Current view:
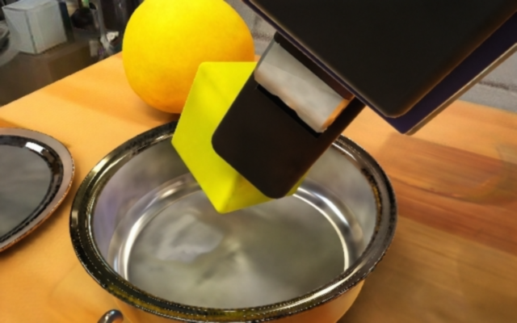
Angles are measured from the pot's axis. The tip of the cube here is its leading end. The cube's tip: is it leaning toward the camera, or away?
away
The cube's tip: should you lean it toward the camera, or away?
toward
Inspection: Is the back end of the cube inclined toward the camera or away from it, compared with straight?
The back end is inclined 6.8° toward the camera.
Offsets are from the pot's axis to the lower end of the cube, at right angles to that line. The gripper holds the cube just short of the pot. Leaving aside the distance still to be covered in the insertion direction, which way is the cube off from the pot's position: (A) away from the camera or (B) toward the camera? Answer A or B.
B
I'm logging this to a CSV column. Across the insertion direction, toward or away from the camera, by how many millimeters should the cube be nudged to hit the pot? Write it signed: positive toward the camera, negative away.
-4.0
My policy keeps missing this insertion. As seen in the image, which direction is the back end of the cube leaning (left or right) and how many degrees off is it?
Right, 22.7 degrees
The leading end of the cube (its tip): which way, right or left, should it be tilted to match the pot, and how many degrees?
Right, 22.7°
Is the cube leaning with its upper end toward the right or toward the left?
Its upper end is leaning toward the right.
